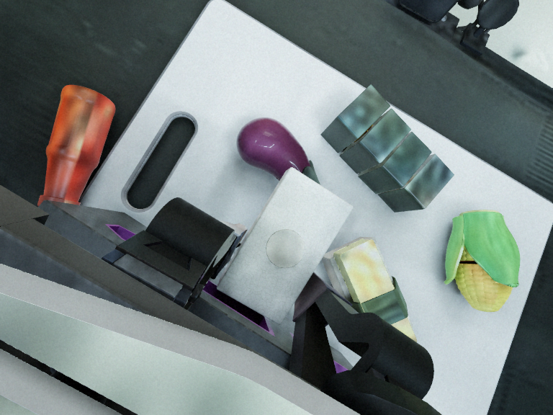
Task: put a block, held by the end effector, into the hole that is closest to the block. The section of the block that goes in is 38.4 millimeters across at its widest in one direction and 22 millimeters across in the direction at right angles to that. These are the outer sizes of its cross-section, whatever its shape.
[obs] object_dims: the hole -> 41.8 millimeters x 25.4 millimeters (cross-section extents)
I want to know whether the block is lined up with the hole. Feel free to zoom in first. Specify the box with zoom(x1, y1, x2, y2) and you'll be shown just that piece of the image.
zoom(150, 170, 370, 390)
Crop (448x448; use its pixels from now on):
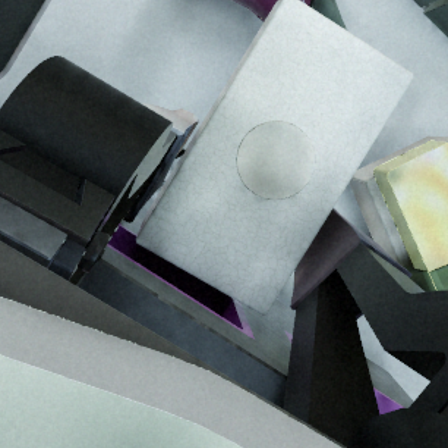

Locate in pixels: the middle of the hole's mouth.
x=172, y=271

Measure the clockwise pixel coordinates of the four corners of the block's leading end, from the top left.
x=145, y=214, x=259, y=280, x=265, y=318, x=133, y=242

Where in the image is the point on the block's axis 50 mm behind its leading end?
x=300, y=104

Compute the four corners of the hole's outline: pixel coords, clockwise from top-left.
x=111, y=220, x=232, y=298, x=243, y=330, x=100, y=238

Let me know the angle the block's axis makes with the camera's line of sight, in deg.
70.2°

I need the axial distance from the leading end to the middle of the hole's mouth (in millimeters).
5.8 mm

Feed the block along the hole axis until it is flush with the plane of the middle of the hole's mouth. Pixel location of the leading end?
x=189, y=282

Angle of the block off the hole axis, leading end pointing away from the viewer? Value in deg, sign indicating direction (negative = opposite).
9.9

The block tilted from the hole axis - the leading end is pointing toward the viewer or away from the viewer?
Away

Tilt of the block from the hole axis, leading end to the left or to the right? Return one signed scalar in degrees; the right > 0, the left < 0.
1.1

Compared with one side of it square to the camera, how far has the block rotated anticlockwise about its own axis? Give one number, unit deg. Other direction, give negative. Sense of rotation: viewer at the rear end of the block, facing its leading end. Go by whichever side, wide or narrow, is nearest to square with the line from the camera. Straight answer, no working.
10.7

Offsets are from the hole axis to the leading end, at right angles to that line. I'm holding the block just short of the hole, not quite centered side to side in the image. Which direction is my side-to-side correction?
Leftward.

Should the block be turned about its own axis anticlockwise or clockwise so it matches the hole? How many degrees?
Clockwise, 0.5°
